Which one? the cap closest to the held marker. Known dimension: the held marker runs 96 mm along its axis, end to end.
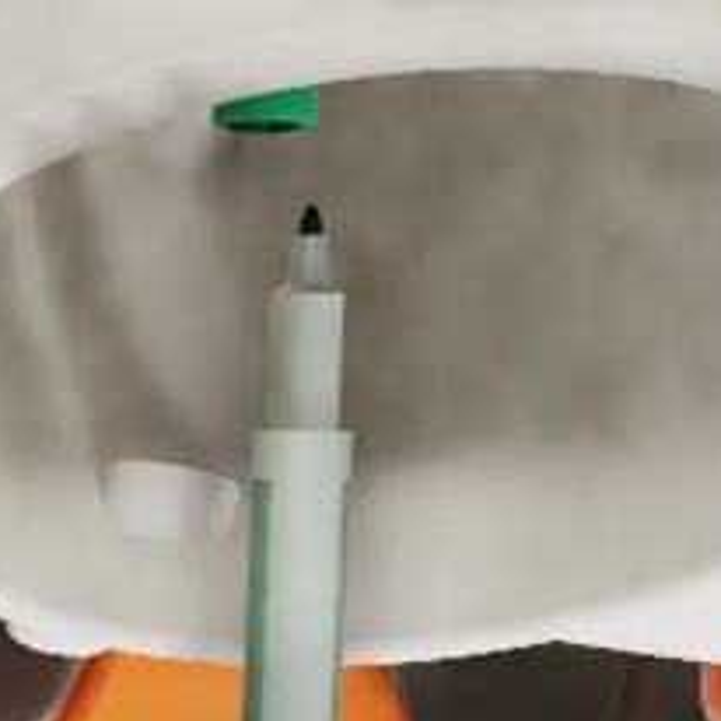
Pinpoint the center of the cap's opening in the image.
(263, 126)

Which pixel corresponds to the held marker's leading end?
(311, 204)

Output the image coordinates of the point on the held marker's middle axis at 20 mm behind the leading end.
(302, 413)

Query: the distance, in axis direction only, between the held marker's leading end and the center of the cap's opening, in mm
7.4

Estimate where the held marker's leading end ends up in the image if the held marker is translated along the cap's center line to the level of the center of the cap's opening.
(316, 123)

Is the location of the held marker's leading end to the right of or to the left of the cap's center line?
Right

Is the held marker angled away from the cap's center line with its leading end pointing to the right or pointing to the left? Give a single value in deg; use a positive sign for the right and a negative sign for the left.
-1

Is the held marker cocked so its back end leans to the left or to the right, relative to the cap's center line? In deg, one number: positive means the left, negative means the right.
-1

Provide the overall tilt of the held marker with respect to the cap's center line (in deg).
1
